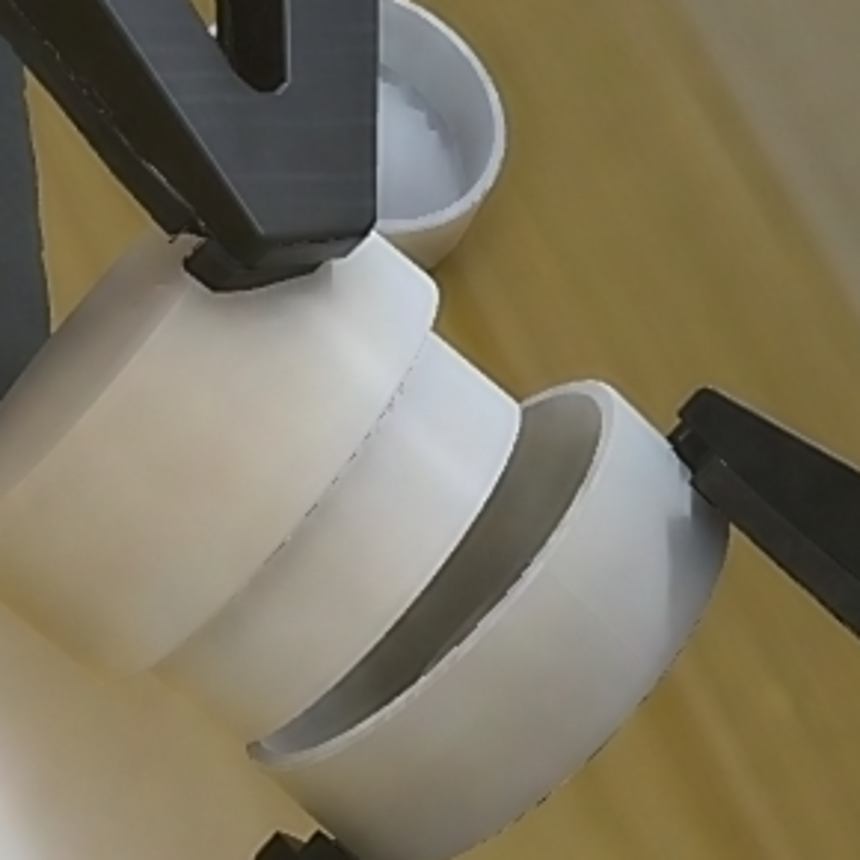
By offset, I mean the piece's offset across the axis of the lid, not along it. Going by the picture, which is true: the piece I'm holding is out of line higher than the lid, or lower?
lower

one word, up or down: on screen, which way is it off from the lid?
down

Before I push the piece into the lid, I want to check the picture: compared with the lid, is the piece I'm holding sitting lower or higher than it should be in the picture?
lower

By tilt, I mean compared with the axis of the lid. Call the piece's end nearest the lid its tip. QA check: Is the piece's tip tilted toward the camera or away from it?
The tip is tilted 4° toward the camera.

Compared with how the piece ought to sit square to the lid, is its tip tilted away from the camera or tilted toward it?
Toward it

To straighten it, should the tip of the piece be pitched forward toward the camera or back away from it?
The tip should be pitched back away from the camera.

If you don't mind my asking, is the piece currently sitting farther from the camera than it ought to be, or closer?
farther

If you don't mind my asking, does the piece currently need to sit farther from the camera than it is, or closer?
closer

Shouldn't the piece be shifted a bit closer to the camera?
Yes

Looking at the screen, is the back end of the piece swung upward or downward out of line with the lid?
downward
